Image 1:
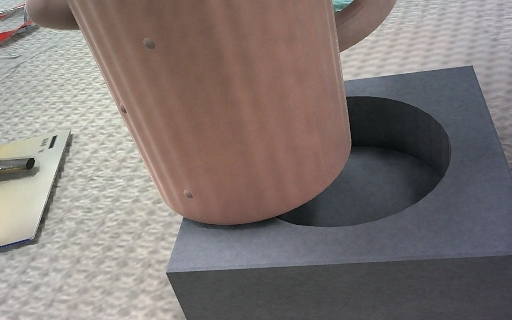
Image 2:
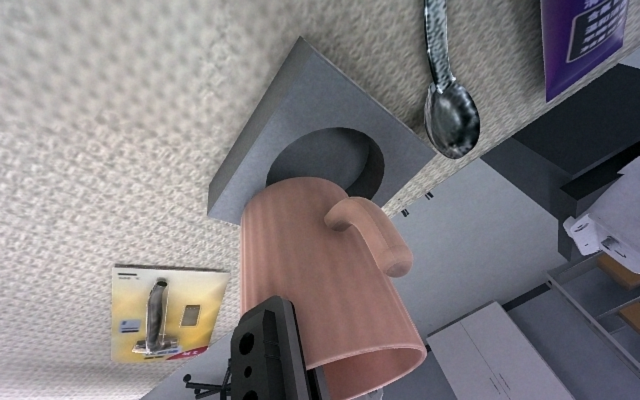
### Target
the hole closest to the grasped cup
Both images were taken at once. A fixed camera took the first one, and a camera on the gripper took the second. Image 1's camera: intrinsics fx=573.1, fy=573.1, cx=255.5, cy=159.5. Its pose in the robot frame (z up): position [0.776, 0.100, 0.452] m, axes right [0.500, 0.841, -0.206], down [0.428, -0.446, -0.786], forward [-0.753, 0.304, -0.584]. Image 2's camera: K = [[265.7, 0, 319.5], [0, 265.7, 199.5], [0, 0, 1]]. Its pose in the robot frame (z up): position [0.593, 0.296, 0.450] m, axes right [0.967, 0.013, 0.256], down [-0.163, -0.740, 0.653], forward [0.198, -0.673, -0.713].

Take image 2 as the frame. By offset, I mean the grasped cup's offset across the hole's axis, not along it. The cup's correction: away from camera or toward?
Toward the camera.
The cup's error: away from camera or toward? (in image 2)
Away from the camera.
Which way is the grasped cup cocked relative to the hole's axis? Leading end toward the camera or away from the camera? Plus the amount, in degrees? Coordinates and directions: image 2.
toward, 0.8 deg
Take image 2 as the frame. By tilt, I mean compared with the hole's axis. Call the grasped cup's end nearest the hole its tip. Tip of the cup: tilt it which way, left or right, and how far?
1.5° to the left
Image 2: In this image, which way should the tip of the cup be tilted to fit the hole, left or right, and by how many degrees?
Left, 1.5 degrees
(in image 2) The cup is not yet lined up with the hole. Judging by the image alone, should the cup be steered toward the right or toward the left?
Toward the right
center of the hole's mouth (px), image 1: (339, 152)
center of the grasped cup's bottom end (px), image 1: (252, 158)
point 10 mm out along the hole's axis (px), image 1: (336, 130)
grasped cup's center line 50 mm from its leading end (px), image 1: (216, 37)
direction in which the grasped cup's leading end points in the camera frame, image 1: [0.23, 0.79, 0.57]
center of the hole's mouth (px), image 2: (327, 184)
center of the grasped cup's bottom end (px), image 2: (298, 219)
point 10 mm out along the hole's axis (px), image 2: (331, 194)
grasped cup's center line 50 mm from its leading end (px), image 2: (314, 285)
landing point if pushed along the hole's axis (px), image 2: (297, 217)
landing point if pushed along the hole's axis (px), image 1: (253, 160)
